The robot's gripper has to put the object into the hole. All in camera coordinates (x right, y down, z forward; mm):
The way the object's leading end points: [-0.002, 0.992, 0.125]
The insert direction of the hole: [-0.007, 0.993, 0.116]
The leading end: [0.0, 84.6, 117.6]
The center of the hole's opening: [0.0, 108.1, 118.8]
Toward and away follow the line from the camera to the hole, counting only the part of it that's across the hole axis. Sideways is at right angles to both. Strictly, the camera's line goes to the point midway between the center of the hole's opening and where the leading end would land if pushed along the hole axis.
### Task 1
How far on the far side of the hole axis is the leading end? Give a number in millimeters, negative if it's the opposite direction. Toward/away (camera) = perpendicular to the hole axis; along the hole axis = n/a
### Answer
2

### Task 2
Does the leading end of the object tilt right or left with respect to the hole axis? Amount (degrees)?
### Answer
0°

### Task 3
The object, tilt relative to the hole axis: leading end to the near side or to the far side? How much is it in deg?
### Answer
1° to the far side
